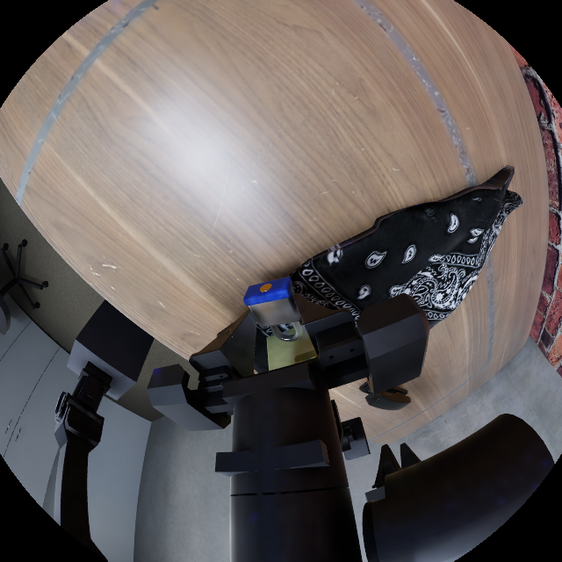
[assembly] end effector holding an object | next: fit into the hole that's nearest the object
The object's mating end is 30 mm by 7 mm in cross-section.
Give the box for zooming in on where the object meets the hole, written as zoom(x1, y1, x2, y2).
zoom(230, 240, 360, 370)
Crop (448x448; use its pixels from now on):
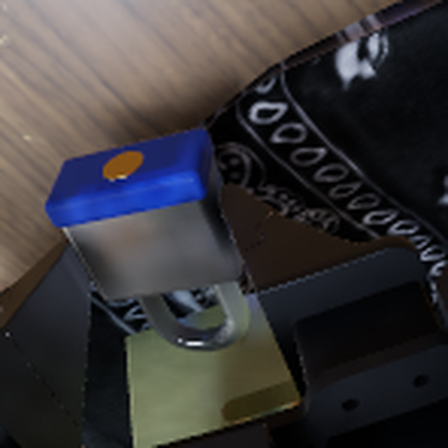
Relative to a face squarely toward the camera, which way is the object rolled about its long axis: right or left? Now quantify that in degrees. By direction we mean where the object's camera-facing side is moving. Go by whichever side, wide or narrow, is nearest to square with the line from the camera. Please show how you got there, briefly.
Across its leading end, its midline runs from (195, 350) to (235, 344)
Square to the camera, that would run from (195, 356) to (233, 337)
So it's rolled about 26° left
So: Left, 26°
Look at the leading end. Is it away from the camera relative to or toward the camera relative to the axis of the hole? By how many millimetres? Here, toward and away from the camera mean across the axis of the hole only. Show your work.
Leading end at (214, 347), hole at (270, 398)
Gap along the axis ≈ 18.5 mm
Pushed straight in, it lands at (234, 383)
Its miss has a component of 29.7 px away from the camera
Scale that way ≈ 2.39 px/mm
Offset = 29.7 / 2.39 = 12.4 mm
So: Away, 12.4 mm
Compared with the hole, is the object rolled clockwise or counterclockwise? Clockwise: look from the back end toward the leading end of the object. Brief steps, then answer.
Across its leading end, its midline runs from (195, 350) to (235, 344)
Matched to the hole, that would run from (195, 354) to (234, 340)
So it's rolled about 14° clockwise
So: Clockwise
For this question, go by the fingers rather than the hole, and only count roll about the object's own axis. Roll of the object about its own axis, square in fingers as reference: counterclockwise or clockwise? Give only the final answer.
Clockwise
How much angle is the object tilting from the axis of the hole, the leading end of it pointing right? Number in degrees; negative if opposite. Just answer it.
-1
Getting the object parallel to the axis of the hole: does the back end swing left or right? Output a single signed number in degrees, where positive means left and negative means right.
1
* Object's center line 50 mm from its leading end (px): (153, 225)
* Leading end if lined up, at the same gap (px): (252, 361)
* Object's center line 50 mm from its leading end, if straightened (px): (151, 228)
